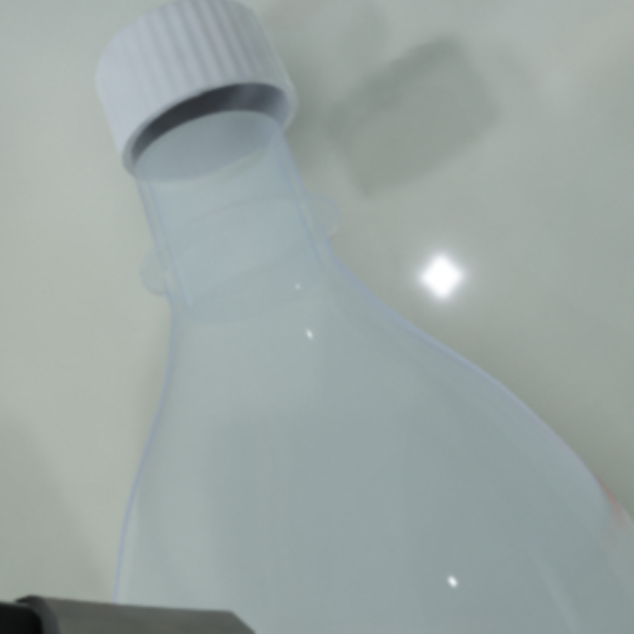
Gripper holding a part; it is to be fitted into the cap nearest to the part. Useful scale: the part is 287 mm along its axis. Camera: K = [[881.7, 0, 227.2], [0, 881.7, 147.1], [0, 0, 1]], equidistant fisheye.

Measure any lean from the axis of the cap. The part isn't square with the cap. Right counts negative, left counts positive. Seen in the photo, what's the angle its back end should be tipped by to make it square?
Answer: -2°
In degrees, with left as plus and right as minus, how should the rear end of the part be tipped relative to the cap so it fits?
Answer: -2°
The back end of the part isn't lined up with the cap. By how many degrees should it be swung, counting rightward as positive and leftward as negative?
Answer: +2°
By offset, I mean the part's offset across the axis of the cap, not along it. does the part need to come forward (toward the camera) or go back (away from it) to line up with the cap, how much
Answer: forward, 3 mm
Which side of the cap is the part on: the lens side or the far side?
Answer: the far side
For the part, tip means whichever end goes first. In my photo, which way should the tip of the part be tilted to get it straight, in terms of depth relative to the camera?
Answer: Toward the camera
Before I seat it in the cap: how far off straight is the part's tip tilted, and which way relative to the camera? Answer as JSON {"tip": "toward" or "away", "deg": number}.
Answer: {"tip": "away", "deg": 3}
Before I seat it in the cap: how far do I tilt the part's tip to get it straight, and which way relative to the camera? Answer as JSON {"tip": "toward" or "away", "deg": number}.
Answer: {"tip": "toward", "deg": 3}
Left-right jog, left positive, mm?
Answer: -2 mm
